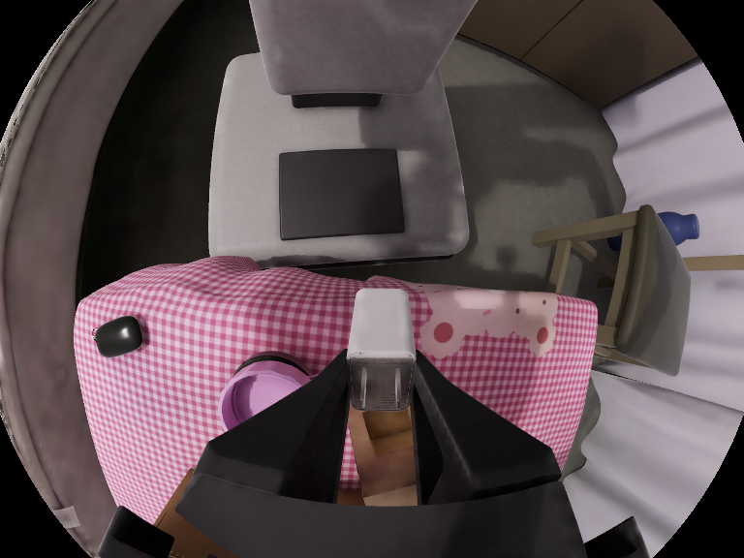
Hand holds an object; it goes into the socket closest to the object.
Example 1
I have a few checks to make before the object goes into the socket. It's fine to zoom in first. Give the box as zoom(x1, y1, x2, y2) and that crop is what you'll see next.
zoom(270, 270, 490, 490)
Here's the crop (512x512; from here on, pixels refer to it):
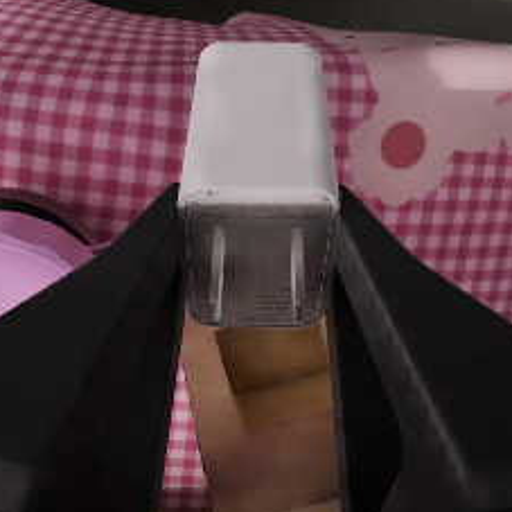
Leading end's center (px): (256, 246)
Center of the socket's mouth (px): (286, 359)
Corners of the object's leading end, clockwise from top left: (211, 177), (304, 179), (313, 329), (196, 327)
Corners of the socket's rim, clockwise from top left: (212, 329), (316, 303), (379, 392), (243, 431)
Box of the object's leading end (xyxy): [196, 177, 313, 329]
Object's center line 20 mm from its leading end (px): (258, 183)
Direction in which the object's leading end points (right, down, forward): [0.00, 0.87, 0.50]
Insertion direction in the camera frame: [0.18, 0.98, 0.03]
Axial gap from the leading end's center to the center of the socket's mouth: 30.5 mm
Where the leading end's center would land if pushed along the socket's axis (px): (279, 359)
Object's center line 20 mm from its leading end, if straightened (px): (240, 161)
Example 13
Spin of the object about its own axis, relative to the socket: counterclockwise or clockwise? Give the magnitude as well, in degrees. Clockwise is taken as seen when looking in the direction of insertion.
Clockwise, 15°
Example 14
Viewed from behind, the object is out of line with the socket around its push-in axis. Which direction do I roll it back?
Counterclockwise
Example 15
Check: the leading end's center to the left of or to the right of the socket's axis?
Left
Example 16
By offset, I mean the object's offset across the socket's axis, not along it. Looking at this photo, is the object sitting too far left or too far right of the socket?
It's sitting too far left.
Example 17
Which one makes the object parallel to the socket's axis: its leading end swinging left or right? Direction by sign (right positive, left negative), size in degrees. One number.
+8
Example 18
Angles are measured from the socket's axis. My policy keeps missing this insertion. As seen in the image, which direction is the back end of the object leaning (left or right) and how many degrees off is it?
Right, 8 degrees
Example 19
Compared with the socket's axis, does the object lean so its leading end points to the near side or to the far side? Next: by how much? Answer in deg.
Far side, 29°
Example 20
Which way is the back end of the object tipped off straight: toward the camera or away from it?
The back end is tipped toward the camera.
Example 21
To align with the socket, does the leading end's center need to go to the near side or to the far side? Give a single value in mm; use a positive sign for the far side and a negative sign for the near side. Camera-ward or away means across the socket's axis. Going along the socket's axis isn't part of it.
-0.7
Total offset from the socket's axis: 1.7 mm
